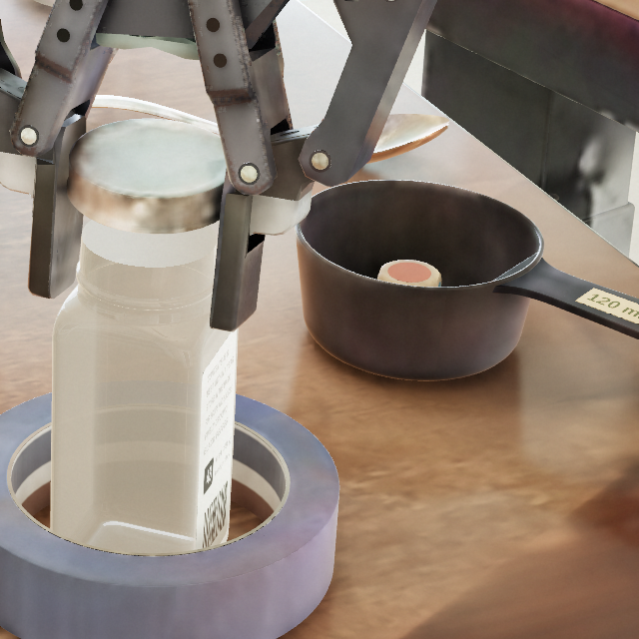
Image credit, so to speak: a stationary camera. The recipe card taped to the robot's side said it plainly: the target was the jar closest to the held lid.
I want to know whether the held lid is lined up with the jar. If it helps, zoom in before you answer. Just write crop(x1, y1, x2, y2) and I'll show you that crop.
crop(10, 110, 280, 380)
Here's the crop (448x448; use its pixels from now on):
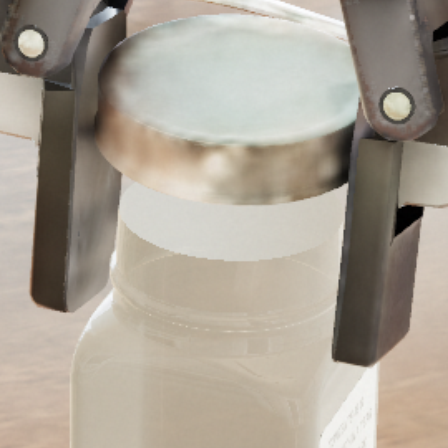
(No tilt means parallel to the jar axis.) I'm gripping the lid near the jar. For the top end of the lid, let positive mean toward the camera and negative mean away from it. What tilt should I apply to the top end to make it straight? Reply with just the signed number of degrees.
-4
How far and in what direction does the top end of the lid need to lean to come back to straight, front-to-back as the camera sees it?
4° away from the camera
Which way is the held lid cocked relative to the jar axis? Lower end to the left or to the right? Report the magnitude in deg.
Left, 1°
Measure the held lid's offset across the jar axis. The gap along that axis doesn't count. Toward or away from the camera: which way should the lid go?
Away from the camera
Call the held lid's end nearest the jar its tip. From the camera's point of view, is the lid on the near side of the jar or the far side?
The near side.
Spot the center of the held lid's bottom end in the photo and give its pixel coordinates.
(236, 136)
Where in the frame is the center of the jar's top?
(231, 208)
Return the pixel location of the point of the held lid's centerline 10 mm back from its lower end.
(239, 81)
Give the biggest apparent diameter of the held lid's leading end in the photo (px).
285 px
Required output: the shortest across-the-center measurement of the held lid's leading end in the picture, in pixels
139 px
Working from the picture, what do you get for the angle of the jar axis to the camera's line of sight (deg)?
63°
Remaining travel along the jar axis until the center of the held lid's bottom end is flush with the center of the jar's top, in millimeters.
16 mm
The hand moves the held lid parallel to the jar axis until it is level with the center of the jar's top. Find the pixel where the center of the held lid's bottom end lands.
(234, 223)
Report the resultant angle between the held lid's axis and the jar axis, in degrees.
4°
